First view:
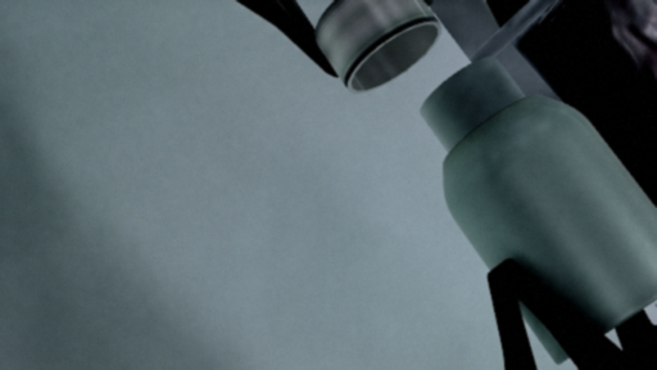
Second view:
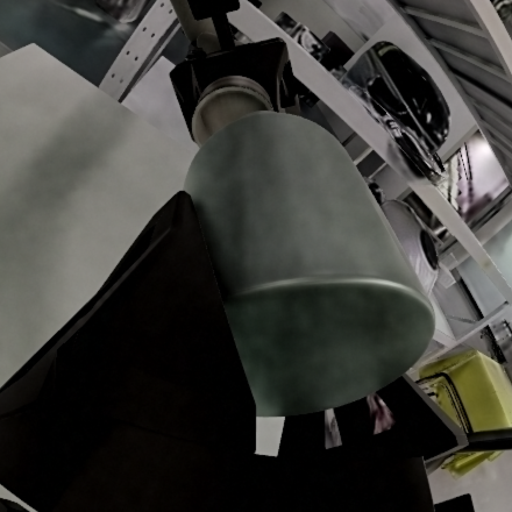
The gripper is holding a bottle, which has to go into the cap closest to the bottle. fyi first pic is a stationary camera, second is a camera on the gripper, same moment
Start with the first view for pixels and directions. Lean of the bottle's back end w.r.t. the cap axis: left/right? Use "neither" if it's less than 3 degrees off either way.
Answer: neither
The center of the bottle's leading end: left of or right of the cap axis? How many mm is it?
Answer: 16 mm right
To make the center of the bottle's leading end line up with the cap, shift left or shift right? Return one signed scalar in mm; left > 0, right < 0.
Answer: 16
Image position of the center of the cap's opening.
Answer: (394, 58)
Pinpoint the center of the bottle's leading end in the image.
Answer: (458, 86)
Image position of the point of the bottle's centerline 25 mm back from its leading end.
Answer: (491, 130)
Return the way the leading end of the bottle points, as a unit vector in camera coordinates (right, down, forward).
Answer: [-0.54, -0.80, 0.27]
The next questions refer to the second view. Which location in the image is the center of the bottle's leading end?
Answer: (263, 147)
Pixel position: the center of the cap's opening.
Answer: (233, 127)
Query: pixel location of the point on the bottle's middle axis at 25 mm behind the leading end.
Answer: (267, 171)
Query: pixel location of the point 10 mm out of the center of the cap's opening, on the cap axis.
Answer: (233, 134)
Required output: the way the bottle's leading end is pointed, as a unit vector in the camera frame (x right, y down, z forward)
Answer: [-0.03, -0.51, 0.86]
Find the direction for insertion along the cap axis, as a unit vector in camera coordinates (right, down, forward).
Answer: [-0.02, -0.52, 0.85]
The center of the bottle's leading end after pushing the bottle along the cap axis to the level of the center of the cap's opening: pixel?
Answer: (260, 127)
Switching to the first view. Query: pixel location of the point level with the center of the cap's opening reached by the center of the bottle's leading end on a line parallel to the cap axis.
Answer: (424, 38)
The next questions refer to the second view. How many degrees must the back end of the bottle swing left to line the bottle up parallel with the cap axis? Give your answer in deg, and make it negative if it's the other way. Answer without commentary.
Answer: 1
